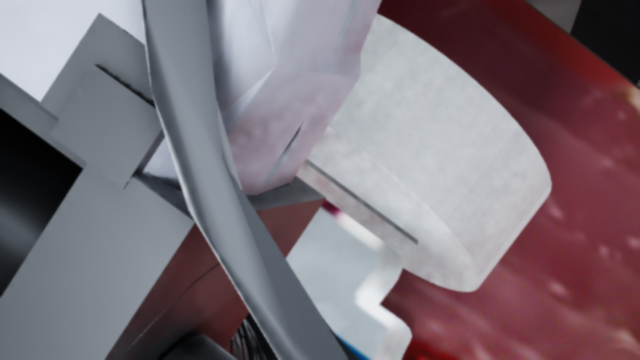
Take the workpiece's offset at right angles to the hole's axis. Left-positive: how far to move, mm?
3 mm

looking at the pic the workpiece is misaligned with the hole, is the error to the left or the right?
to the right

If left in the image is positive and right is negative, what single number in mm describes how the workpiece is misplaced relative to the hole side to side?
-3 mm

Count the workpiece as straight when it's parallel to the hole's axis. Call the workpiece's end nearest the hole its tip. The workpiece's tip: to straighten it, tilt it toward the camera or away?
Away, by 5.7°.

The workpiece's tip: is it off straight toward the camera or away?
Toward, by 5.7°.
